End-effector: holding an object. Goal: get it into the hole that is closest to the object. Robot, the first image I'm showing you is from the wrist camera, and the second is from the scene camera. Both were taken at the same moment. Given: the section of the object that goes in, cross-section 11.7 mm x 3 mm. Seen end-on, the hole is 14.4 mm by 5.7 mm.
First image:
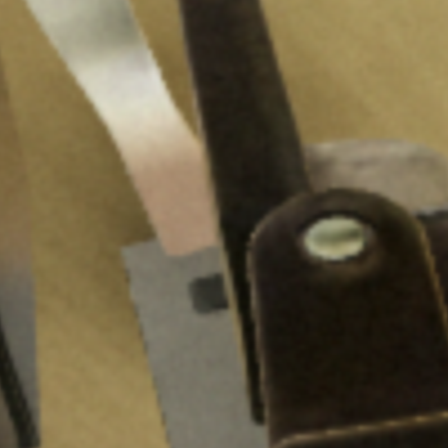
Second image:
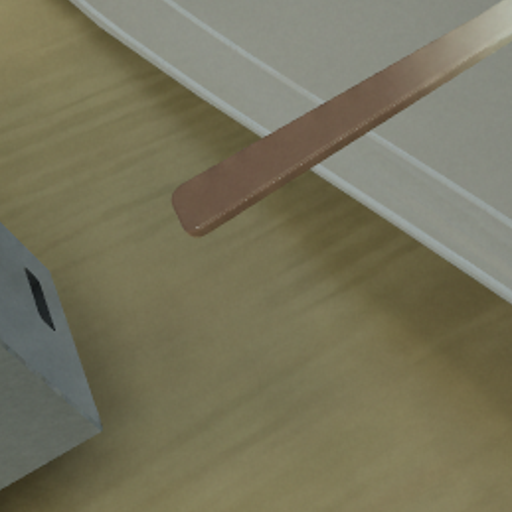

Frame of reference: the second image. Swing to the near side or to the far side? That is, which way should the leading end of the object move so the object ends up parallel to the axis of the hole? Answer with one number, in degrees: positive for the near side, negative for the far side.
0

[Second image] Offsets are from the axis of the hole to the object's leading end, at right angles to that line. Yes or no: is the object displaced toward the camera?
No

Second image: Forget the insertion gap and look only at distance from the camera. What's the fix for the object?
Move it toward the camera.

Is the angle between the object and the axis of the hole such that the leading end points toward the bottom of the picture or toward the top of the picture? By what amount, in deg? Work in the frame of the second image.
1 degree up

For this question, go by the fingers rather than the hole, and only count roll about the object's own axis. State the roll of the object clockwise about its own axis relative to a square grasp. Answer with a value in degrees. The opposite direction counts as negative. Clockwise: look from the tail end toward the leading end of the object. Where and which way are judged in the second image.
-8

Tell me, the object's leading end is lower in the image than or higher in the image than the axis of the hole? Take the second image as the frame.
Lower

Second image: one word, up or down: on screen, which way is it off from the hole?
down

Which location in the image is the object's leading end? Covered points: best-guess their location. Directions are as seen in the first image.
[207, 237]

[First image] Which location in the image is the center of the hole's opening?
[236, 287]

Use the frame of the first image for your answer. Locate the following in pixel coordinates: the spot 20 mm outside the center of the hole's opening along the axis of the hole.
[220, 263]

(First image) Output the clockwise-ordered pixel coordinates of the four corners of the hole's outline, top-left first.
[186, 281], [277, 257], [286, 292], [195, 316]

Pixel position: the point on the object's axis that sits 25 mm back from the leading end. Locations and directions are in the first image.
[182, 193]

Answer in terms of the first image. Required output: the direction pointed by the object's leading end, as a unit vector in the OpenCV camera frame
[0.10, 0.45, 0.89]

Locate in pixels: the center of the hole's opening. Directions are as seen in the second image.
[39, 298]

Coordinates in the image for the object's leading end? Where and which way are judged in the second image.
[178, 218]

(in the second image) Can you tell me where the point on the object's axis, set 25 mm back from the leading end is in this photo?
[302, 143]

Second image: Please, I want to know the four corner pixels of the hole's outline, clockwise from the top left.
[23, 264], [38, 280], [56, 333], [40, 318]

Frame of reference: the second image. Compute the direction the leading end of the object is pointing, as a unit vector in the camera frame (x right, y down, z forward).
[-0.83, 0.46, 0.33]

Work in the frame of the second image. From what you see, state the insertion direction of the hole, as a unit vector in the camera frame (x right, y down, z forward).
[-0.81, 0.48, 0.34]

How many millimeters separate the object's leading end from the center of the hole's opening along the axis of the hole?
30 mm

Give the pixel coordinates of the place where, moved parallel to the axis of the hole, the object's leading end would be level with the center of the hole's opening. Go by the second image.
[44, 303]

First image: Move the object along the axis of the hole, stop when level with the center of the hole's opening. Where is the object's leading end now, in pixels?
[231, 275]
